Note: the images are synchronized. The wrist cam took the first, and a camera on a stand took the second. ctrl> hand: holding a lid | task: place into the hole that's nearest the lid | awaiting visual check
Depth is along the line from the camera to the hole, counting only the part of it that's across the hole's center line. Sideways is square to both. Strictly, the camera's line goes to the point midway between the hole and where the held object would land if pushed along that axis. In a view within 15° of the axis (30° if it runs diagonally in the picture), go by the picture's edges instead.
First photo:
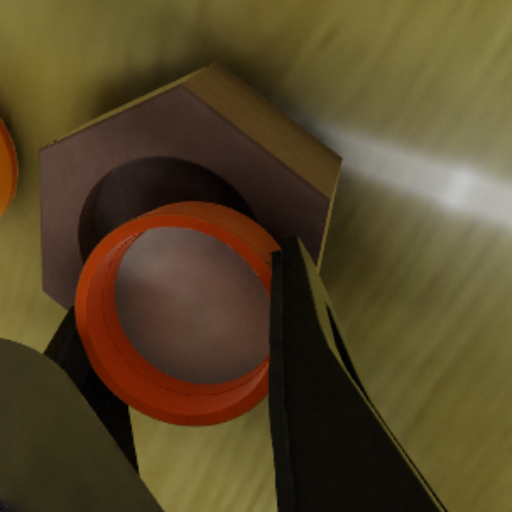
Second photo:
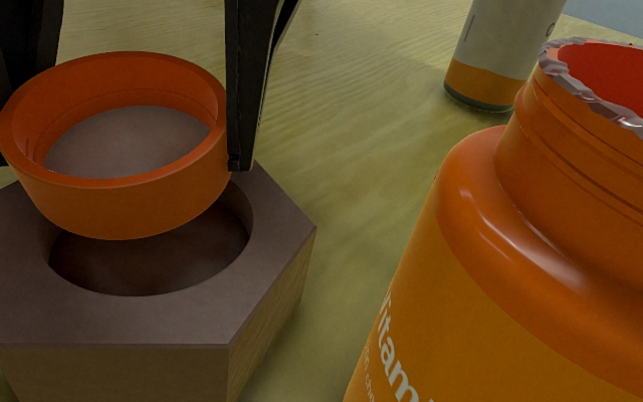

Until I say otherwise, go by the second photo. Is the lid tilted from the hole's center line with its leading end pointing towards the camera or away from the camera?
Away
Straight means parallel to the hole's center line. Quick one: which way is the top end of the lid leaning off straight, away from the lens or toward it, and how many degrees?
Toward the lens, 9°
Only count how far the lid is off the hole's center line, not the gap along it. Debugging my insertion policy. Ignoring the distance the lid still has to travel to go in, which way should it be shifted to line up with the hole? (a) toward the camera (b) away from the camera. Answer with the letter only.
a
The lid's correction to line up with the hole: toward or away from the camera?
Toward
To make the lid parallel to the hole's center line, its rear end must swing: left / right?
Right
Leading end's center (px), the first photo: x=198, y=299
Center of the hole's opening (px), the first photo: x=167, y=252
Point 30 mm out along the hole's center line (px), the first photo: x=123, y=307
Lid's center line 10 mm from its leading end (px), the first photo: x=186, y=311
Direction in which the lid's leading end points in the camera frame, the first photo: [0.37, -0.24, 0.90]
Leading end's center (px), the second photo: x=137, y=165
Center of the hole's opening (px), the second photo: x=153, y=216
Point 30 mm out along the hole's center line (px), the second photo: x=142, y=111
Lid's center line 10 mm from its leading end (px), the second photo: x=129, y=136
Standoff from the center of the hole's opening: 6.8 mm
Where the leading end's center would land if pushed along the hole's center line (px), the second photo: x=140, y=185
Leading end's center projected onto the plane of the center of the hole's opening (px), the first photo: x=205, y=287
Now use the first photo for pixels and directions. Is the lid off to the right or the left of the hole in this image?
The right
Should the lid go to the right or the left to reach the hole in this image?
The left
